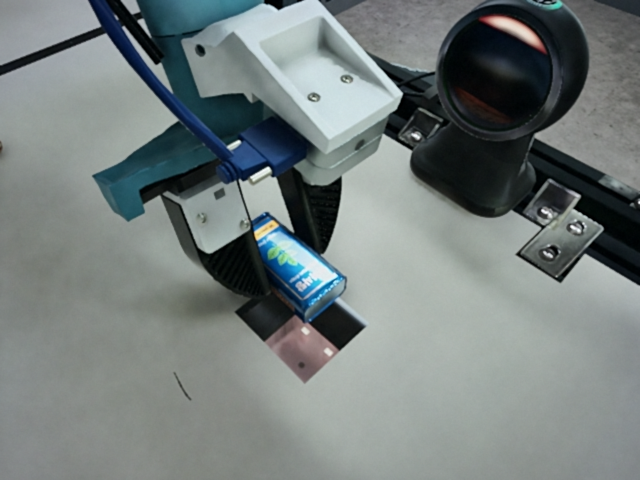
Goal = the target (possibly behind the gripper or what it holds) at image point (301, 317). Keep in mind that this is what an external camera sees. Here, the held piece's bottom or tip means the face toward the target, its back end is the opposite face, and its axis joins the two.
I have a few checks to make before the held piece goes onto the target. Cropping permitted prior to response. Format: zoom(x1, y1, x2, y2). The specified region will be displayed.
zoom(140, 100, 460, 420)
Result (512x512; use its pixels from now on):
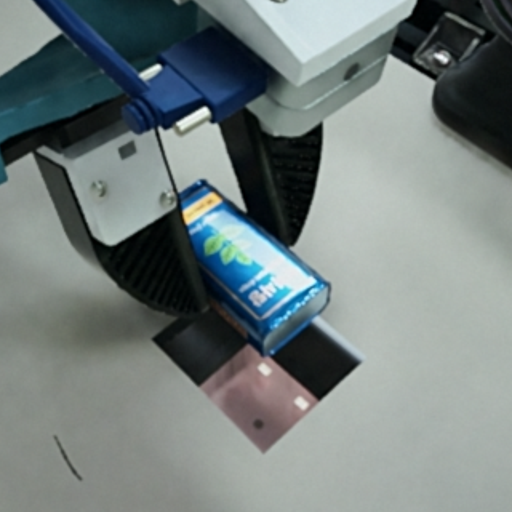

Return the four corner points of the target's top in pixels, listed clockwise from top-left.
(148, 339), (253, 259), (368, 357), (263, 455)

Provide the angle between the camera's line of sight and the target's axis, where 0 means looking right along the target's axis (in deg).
29

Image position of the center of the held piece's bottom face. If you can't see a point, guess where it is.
(233, 276)

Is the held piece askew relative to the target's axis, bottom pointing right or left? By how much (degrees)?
0 degrees

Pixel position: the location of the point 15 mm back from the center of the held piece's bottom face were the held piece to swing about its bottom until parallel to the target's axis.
(232, 256)

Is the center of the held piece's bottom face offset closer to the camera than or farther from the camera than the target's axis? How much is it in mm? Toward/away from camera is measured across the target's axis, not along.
29 mm farther

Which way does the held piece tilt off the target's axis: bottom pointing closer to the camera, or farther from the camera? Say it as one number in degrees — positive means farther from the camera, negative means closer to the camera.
0

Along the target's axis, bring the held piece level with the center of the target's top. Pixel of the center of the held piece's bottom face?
(234, 293)

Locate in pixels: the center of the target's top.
(258, 348)

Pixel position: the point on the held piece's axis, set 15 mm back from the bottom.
(232, 256)
